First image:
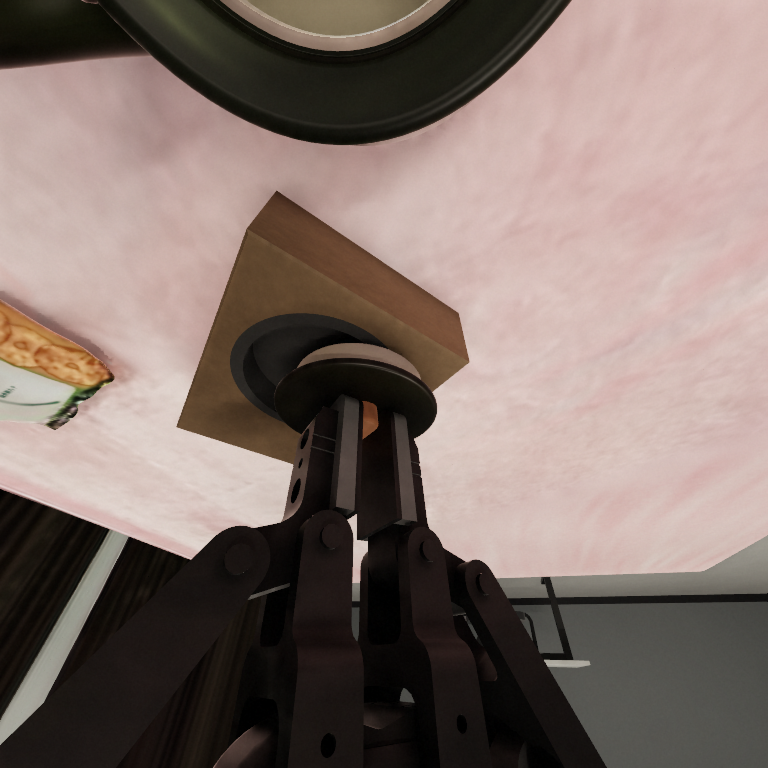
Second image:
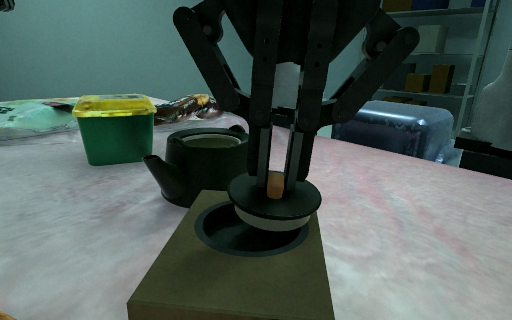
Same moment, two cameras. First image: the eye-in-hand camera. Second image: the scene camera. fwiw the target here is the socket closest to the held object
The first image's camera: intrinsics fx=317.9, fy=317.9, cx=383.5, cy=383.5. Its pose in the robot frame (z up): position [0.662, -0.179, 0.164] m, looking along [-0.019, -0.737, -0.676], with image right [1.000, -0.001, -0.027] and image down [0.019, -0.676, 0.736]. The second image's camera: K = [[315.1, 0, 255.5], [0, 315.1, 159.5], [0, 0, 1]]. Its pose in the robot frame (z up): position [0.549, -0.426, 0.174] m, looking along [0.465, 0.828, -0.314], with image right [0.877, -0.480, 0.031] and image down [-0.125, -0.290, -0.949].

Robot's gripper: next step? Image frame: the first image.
Swing the held object's back end 6 degrees towards the camera, pivoting on its leading end. Move the held object 15.9 mm left and 7.7 mm away from the camera. Then slide it straight in.
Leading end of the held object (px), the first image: (358, 385)
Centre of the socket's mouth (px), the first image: (318, 384)
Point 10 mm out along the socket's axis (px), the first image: (314, 402)
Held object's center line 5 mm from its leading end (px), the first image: (357, 395)
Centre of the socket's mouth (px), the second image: (251, 222)
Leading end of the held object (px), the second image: (272, 208)
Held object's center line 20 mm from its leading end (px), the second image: (275, 181)
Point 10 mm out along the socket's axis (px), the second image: (252, 208)
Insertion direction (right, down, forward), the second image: [-0.03, 0.95, 0.31]
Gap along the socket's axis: 4.0 mm
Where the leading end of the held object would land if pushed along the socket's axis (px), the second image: (272, 214)
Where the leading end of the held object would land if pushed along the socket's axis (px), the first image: (359, 377)
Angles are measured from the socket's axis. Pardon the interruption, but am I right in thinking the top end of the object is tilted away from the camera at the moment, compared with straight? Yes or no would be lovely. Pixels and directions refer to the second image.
No
